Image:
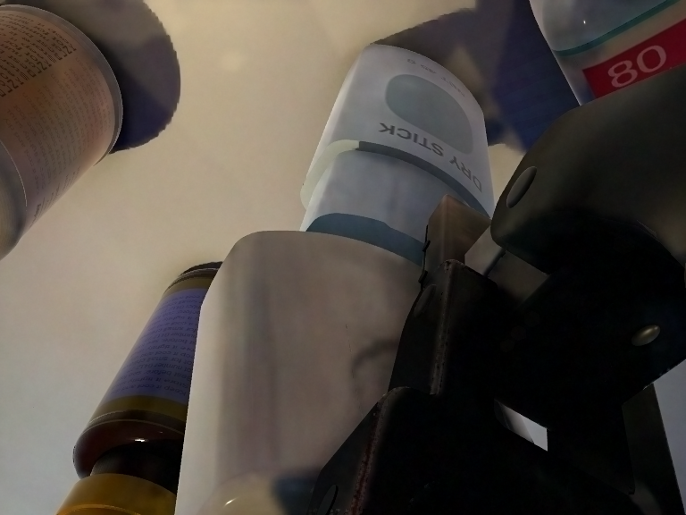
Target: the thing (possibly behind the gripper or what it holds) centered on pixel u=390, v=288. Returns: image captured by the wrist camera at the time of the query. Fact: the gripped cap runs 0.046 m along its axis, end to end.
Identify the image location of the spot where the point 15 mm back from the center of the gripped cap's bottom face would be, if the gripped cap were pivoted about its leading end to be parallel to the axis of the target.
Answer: (331, 392)

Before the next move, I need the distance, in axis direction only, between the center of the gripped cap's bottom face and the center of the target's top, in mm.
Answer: 20.4 mm

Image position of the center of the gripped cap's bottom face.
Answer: (345, 324)

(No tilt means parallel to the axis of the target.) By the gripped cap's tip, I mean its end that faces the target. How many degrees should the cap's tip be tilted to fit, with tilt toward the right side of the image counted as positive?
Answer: 13°

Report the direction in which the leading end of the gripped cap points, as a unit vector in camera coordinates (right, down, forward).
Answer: [-0.11, -0.52, 0.85]

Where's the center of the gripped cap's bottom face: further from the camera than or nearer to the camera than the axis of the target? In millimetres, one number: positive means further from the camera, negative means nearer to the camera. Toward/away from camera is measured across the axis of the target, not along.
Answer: -6.7

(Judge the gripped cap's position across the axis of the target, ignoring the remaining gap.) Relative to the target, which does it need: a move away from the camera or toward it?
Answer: away

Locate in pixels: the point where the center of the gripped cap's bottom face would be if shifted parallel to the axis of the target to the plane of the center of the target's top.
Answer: (359, 254)

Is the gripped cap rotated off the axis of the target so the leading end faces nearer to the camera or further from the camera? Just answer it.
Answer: further

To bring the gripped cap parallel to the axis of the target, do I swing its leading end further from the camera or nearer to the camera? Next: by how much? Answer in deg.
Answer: nearer, 4°
